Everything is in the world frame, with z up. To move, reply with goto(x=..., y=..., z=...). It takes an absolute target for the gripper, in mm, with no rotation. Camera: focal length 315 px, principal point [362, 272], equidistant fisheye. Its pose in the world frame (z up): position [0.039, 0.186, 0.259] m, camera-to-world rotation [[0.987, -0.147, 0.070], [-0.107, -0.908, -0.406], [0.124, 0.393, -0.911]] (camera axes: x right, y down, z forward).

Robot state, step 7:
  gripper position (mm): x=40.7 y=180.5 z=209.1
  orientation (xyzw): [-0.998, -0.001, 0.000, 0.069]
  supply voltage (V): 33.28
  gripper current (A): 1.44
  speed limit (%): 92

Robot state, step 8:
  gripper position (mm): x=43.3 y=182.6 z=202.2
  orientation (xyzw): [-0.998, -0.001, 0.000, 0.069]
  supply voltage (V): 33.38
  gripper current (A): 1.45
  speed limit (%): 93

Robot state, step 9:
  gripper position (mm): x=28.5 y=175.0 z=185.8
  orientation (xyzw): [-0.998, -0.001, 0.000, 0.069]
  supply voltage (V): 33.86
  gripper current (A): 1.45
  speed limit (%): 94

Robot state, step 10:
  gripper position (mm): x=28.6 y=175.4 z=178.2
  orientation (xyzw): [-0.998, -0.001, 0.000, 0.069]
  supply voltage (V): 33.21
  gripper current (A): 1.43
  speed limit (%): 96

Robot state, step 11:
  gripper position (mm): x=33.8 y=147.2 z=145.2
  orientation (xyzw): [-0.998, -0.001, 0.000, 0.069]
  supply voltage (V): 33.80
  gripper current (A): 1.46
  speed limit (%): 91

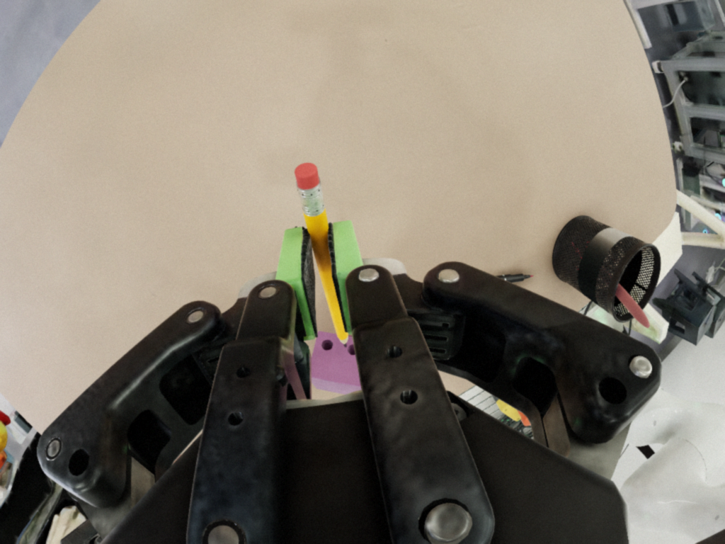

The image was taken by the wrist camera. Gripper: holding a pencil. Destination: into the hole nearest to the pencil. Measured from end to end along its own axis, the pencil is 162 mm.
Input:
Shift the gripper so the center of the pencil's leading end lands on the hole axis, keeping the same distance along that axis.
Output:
goto(x=39.0, y=147.5, z=144.7)
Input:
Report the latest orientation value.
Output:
[-0.998, -0.001, 0.000, 0.069]
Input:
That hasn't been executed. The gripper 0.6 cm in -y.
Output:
goto(x=33.8, y=141.2, z=145.2)
